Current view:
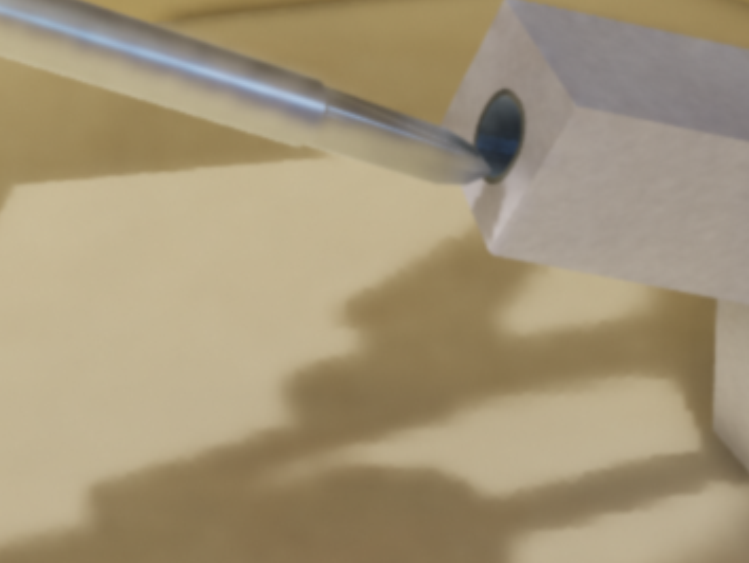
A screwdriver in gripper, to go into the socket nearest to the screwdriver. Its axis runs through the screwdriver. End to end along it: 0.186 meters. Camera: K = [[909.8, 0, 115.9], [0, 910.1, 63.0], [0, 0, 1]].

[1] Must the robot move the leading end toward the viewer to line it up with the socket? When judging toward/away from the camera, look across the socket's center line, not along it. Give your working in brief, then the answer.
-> Leading end at [487, 170], socket at [498, 136]
Gap along the axis ≈ 1.3 mm
Pushed straight in, it lands at [499, 173]
Its miss has a component of 8.5 px toward the viewer
Scale that way ≈ 4.97 px/mm
Offset = 8.5 / 4.97 = 1.7 mm
=> No

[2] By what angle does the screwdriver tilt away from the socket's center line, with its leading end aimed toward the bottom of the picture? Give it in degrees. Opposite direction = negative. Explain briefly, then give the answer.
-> Leading end at [487, 170]
30 mm back along its center line: [230, 87]
If it were straight, that would be at [202, 113]
The difference has a component of 30.7 px toward the top of the picture
At about 10.43 px/mm, that's 30.7 / 10.43 = 2.9 mm
Its tail end leans asin(2.9 / 30) = 6° that way, so its leading end points toward the bottom of the picture
=> 6

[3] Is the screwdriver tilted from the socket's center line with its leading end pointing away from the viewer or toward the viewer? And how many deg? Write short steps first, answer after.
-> If it were straight, the screwdriver would be seen about 62° from end-on
It's seen about 50° from end-on
Its tail end leans 62 - 50 = 12° toward the viewer, so its leading end points away from the viewer
=> Away, 12 degrees
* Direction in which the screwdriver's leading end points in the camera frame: [0.91, 0.29, 0.29]
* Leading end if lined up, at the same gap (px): [486, 133]
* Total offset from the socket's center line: 4.1 mm
